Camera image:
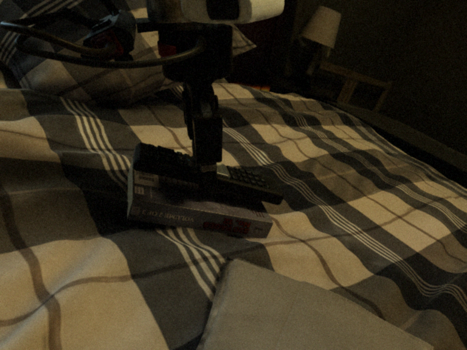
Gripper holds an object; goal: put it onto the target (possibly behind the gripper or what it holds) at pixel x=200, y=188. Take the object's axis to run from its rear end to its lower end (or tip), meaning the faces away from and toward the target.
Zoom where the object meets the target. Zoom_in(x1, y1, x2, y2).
zoom_in(40, 60, 330, 350)
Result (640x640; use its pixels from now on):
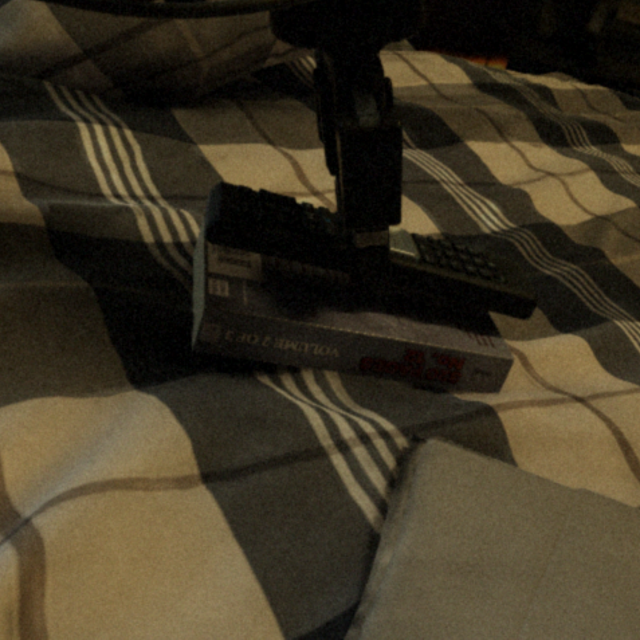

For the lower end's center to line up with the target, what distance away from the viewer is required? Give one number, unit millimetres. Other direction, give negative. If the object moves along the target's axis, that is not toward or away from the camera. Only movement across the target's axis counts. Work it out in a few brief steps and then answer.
Lower end at (371, 269), target at (354, 284)
Gap along the axis ≈ 14.7 mm
Pushed straight on, it lands at (363, 291)
Its miss has a component of 3.7 px toward the viewer
Scale that way ≈ 0.78 px/mm
Offset = 3.7 / 0.78 = 4.7 mm
Final answer: +4.7

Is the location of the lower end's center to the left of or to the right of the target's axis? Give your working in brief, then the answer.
Lower end at (371, 269), target at (354, 284)
Gap along the axis ≈ 14.7 mm
Pushed straight on, it lands at (363, 291)
Its miss has a component of 10.1 px to the right
Scale that way ≈ 1.76 px/mm
Offset = 10.1 / 1.76 = 5.7 mm
Final answer: Right

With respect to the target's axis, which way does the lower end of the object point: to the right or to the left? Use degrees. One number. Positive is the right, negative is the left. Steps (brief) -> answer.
Lower end at (371, 269)
10 mm back along its center line: (377, 253)
If it were straight, that would be at (376, 253)
The difference has a component of 0.6 px to the right
At about 1.8 px/mm, that's 0.6 / 1.8 = 0.3 mm
Its rear end leans asin(0.3 / 10) = 2° that way, so its lower end points to the left
Final answer: -2

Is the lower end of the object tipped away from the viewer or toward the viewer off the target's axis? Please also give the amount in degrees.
0°

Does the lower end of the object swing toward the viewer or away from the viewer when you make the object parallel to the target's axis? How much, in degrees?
0°

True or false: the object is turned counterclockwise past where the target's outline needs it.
False

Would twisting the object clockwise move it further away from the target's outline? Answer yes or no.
Yes

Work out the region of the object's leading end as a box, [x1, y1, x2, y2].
[205, 212, 524, 322]

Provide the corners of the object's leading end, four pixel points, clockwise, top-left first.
(207, 212), (504, 288), (524, 322), (205, 245)

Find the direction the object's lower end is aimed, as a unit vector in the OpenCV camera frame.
[-0.36, 0.85, 0.37]

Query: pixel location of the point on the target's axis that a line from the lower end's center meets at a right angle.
(362, 262)
